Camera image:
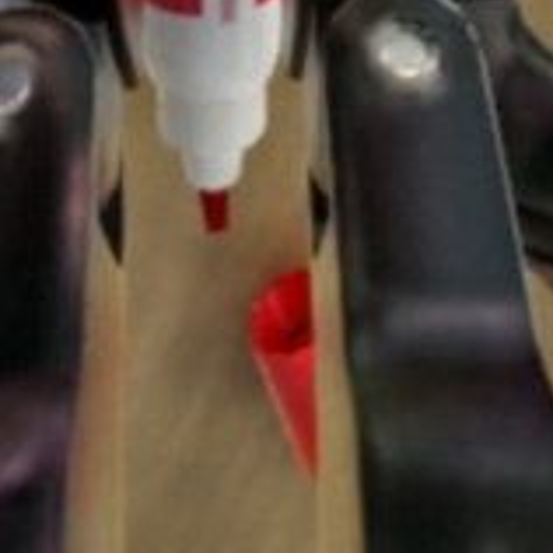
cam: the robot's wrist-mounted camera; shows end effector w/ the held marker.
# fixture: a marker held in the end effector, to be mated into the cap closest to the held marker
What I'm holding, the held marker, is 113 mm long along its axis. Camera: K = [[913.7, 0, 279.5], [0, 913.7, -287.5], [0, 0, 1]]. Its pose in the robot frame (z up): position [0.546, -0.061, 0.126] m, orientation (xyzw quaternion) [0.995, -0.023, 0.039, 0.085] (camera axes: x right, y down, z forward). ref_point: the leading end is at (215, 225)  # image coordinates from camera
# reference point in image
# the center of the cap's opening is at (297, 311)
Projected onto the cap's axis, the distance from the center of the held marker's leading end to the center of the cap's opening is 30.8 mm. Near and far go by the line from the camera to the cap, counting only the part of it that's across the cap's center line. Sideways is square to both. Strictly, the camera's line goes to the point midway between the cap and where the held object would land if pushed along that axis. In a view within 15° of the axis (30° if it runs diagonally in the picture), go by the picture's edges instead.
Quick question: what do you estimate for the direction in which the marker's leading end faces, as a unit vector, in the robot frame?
[-0.04, -1.00, 0.02]
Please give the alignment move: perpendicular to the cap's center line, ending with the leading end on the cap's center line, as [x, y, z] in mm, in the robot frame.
[-0.9, -0.4, -16.9]
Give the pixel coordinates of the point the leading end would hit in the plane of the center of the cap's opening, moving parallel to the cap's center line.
(316, 414)
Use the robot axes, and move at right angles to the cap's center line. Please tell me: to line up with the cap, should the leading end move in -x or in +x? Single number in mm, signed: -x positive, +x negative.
0.9
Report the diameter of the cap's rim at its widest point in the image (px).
100 px
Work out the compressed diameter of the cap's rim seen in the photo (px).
68 px
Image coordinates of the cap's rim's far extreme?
(280, 281)
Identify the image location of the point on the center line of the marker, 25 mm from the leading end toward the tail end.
(212, 34)
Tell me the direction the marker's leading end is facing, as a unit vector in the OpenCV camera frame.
[0.01, 0.99, 0.14]
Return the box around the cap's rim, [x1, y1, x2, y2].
[254, 270, 340, 356]
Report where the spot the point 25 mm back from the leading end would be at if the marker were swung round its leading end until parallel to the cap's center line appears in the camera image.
(125, 58)
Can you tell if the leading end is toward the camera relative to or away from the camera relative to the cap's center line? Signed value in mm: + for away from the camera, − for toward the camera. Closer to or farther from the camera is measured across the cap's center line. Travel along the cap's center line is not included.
-16.4
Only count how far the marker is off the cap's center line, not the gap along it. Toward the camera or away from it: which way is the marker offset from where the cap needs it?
Toward
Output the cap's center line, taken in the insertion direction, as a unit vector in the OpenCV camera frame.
[0.41, 0.89, 0.19]
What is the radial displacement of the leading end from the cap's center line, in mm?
16.9 mm
